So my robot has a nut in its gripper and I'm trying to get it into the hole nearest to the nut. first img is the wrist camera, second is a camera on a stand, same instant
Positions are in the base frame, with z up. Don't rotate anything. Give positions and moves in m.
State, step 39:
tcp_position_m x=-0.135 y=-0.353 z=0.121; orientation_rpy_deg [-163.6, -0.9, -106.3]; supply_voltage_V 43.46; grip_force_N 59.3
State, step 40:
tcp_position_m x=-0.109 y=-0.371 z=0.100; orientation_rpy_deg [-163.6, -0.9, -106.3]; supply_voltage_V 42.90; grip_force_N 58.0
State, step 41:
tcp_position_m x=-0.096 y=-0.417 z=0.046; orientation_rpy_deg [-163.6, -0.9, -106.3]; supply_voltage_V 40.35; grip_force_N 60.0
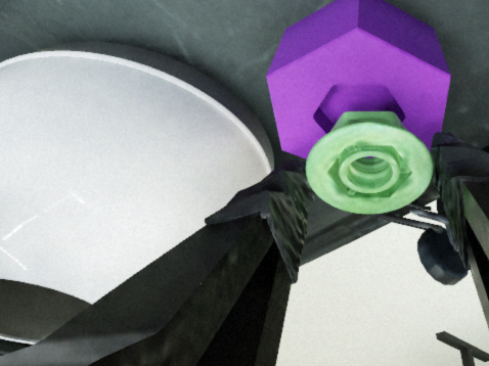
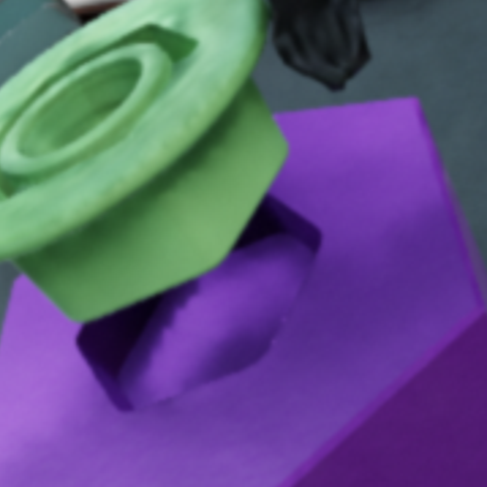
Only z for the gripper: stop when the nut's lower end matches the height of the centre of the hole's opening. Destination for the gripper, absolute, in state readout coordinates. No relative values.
x=-0.096 y=-0.417 z=0.036
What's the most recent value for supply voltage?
40.35 V
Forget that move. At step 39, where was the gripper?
x=-0.135 y=-0.353 z=0.121
